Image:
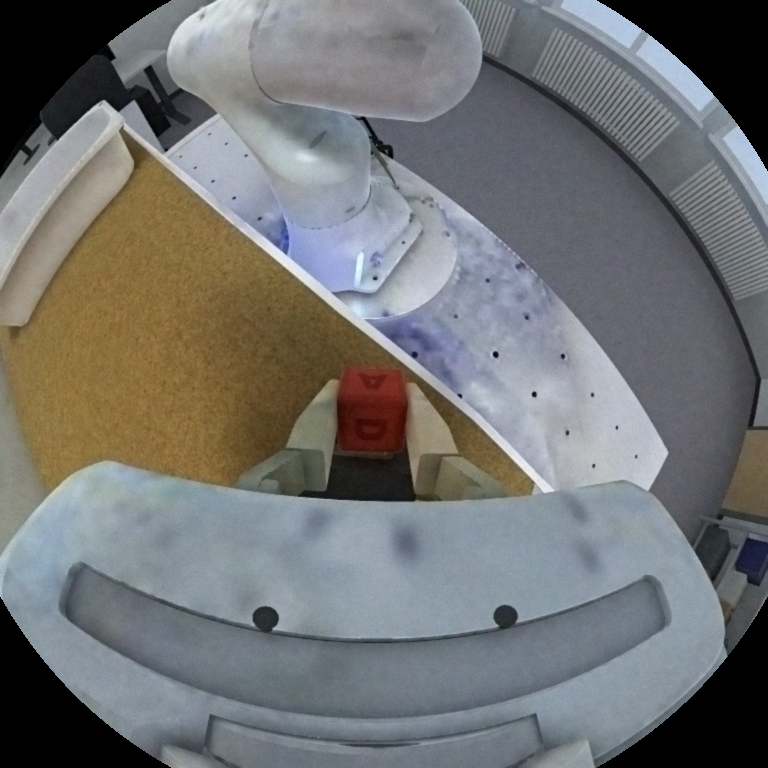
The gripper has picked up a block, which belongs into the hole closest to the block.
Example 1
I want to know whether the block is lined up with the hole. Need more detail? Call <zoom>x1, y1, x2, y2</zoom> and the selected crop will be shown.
<zoom>300, 370, 460, 530</zoom>
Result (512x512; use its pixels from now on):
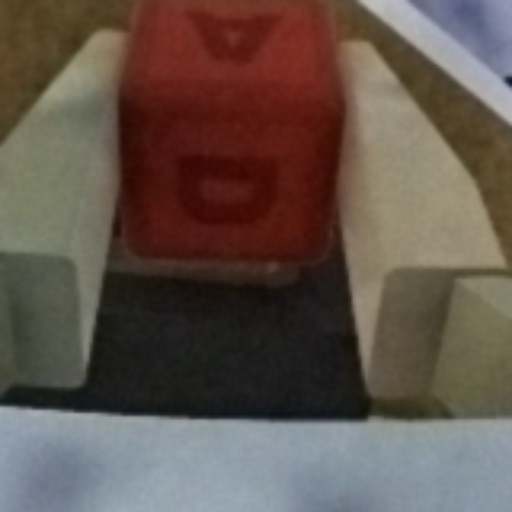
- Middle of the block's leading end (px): (226, 204)
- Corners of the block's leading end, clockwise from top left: (142, 146), (313, 152), (325, 271), (125, 264)
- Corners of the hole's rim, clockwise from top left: (91, 151), (277, 170), (280, 276), (55, 253)
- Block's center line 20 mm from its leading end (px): (230, 112)
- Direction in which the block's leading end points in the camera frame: [-0.06, 0.86, 0.50]
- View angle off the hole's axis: 59.2°
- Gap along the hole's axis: 8.8 mm
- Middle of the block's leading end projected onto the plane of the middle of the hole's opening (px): (222, 246)
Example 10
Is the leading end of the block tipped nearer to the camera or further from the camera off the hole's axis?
Further
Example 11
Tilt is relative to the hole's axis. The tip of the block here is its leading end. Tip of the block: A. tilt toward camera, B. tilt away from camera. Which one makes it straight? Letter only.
A
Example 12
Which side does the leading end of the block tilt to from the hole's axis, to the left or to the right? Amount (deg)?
3.0° right
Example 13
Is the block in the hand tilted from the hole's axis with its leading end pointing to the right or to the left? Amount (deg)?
3.0° right
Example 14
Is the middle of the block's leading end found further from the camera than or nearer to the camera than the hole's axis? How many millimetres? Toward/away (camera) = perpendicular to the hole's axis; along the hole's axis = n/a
11.9 mm nearer
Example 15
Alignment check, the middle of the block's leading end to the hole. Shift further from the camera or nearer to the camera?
Further
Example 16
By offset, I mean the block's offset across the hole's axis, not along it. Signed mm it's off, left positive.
-9.2 mm
